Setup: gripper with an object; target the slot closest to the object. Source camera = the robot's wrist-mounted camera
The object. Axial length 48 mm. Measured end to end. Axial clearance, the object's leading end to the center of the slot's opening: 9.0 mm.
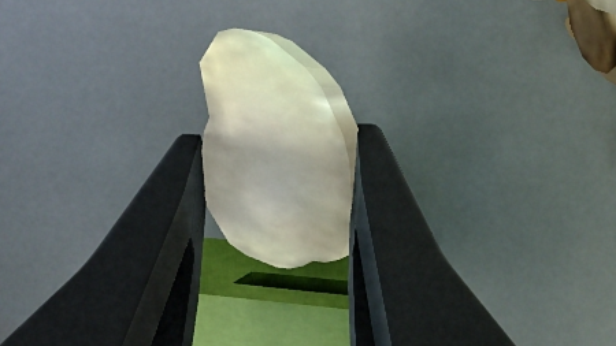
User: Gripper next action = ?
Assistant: Move the object 1.6 mm right and 3.0 mm to the far side. Then push it straight in.
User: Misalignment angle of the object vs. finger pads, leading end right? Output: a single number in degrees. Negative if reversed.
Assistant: 7
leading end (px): (293, 265)
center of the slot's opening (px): (306, 283)
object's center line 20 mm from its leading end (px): (280, 181)
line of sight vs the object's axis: 39 degrees
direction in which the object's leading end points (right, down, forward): [0.07, 0.72, 0.69]
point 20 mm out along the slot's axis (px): (294, 205)
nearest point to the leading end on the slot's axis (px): (301, 250)
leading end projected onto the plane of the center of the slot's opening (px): (299, 298)
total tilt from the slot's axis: 1 degree
